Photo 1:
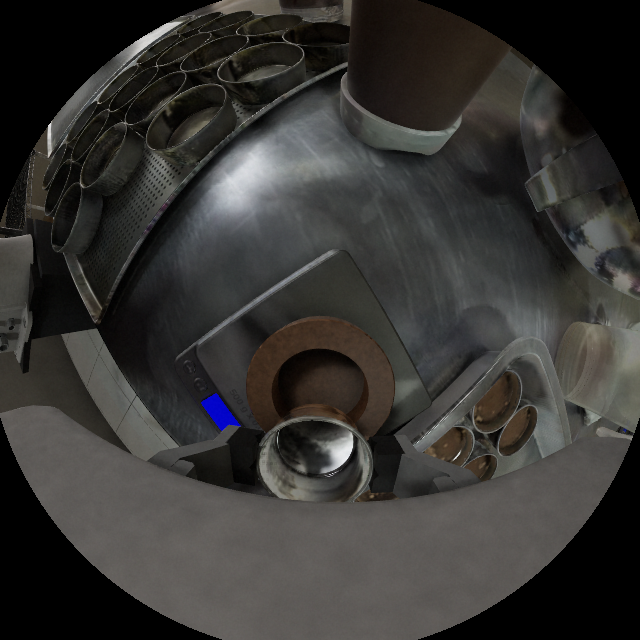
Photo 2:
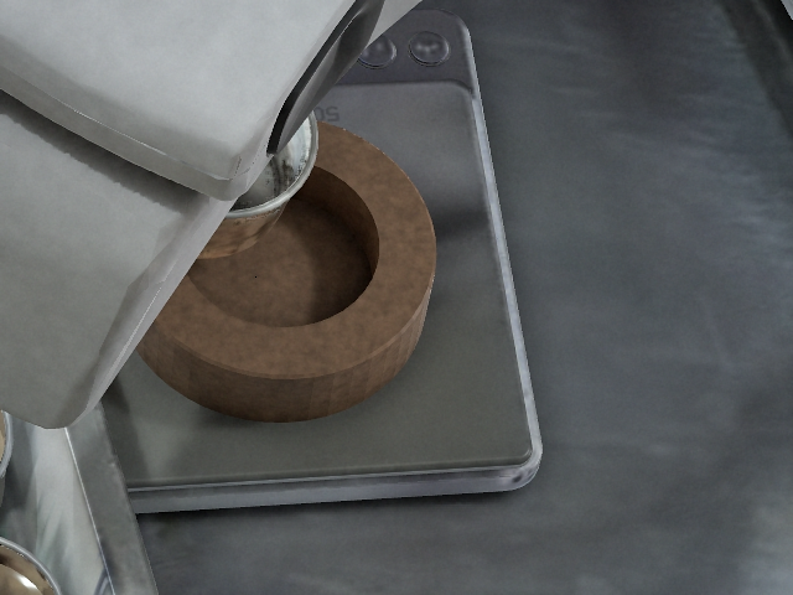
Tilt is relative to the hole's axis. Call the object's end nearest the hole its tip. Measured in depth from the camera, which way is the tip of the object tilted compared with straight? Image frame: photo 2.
Away from the camera

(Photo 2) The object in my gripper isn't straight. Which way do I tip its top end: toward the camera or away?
Away from the camera.

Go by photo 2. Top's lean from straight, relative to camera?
4° toward the camera.

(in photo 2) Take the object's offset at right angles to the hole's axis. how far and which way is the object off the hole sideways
19 mm left

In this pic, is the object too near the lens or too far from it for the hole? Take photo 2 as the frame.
Too far

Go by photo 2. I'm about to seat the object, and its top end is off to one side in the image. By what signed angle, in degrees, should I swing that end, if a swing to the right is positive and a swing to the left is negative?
-9°

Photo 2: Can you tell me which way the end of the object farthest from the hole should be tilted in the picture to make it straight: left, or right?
Left
